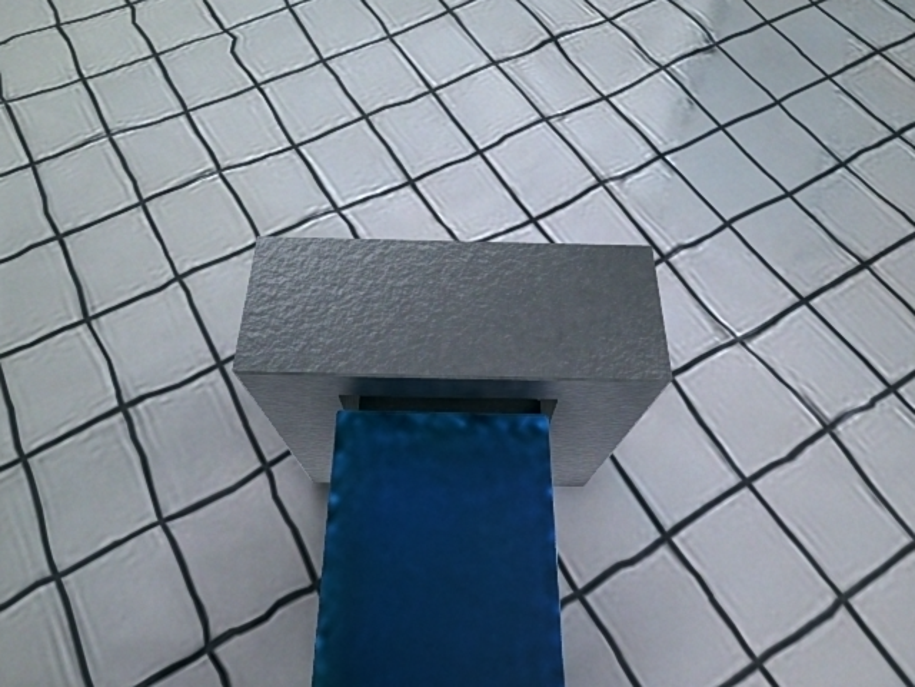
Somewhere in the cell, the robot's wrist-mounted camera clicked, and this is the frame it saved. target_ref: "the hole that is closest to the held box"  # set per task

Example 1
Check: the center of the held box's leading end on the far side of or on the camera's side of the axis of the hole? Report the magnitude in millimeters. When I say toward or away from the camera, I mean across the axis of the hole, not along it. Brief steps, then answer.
Leading end at (444, 431), hole at (450, 421)
Gap along the axis ≈ 1.3 mm
Pushed straight in, it lands at (444, 426)
Its miss has a component of 5.1 px away from the camera
Scale that way ≈ 1.23 px/mm
Offset = 5.1 / 1.23 = 4.1 mm
So: Far side, 4.1 mm
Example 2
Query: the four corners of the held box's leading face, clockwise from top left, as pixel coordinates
(336, 407), (552, 411), (532, 450), (352, 448)
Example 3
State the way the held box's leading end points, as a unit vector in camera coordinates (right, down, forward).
[0.00, -0.90, 0.44]
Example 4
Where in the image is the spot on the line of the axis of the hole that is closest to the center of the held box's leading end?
(450, 426)
